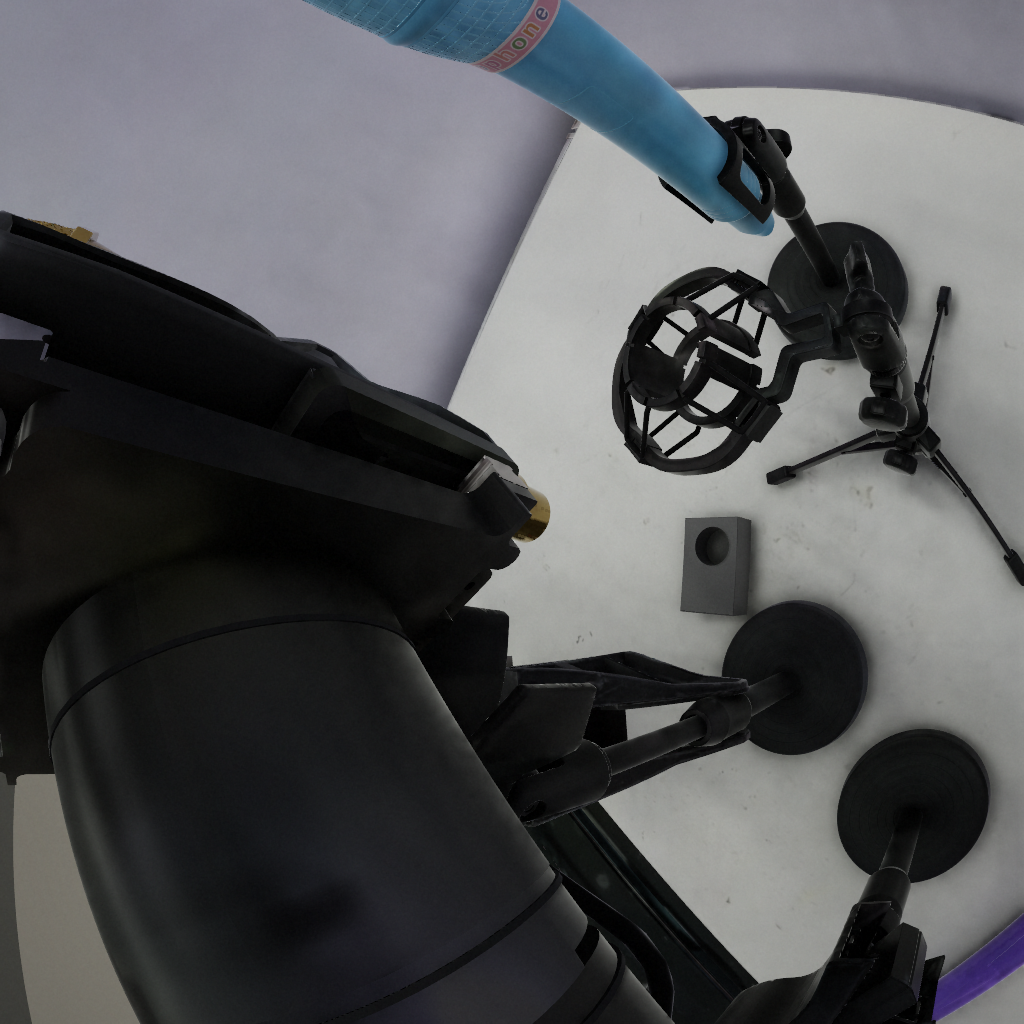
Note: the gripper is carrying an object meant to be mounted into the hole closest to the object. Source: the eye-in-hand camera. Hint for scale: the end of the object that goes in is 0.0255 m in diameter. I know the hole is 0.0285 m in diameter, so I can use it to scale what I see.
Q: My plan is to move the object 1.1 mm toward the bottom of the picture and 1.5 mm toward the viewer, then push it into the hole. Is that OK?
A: Not yet. Tilt the object's back end 9° toward the bottom of the picture and 9° away from the viewer, pivoting on its leading end. Then make that move, and guide it straight in.
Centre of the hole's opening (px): (711, 546)
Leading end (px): (529, 516)
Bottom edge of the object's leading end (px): (522, 543)
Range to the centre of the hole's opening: 38.2 cm
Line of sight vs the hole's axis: 27°
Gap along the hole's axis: 182.0 mm
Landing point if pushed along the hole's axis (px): (710, 544)
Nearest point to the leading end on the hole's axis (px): (530, 519)
